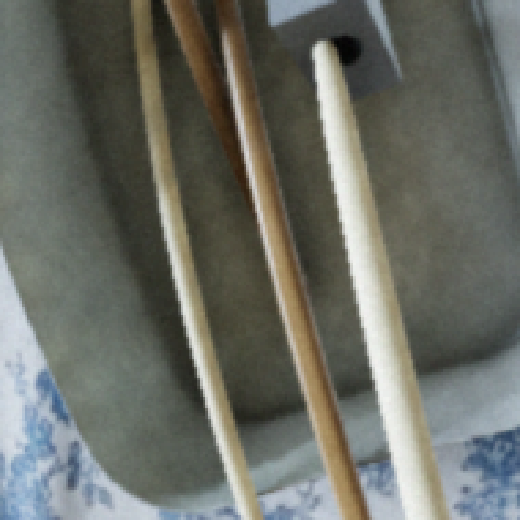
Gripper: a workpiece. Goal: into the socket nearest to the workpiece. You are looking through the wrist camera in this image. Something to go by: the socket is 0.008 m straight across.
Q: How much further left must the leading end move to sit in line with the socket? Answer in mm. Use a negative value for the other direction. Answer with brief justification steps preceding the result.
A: Leading end at (323, 46), socket at (341, 51)
Gap along the axis ≈ 1.0 mm
Pushed straight in, it lands at (323, 43)
Its miss has a component of 16.2 px left
Scale that way ≈ 5.69 px/mm
Offset = 16.2 / 5.69 = 2.8 mm
Answer: -2.8

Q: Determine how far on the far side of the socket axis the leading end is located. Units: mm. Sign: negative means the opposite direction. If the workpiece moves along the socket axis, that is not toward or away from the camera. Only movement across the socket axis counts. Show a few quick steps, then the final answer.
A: Leading end at (323, 46), socket at (341, 51)
Gap along the axis ≈ 1.0 mm
Pushed straight in, it lands at (323, 43)
Its miss has a component of 12.3 px to the near side
Scale that way ≈ 3.84 px/mm
Offset = 12.3 / 3.84 = 3.2 mm
Answer: -3.2

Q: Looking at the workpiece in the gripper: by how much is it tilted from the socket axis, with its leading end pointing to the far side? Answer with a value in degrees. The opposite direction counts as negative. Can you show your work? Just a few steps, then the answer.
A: If it were straight, the workpiece would be seen about 41° from end-on
It's seen about 41° from end-on
Its rear end leans 41 - 41 = 0°
Answer: 0

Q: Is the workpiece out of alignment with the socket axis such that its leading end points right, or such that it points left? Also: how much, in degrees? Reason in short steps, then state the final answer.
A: Leading end at (323, 46)
50 mm back along its center line: (372, 277)
If it were straight, that would be at (370, 277)
The difference has a component of 2.1 px right
At about 7.25 px/mm, that's 2.1 / 7.25 = 0.3 mm
Its rear end leans asin(0.3 / 50) = 0° that way
Answer: 0°
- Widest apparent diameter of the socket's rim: 45 px
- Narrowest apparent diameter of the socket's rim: 30 px
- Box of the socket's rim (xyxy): [319, 35, 363, 66]
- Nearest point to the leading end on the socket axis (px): (342, 55)
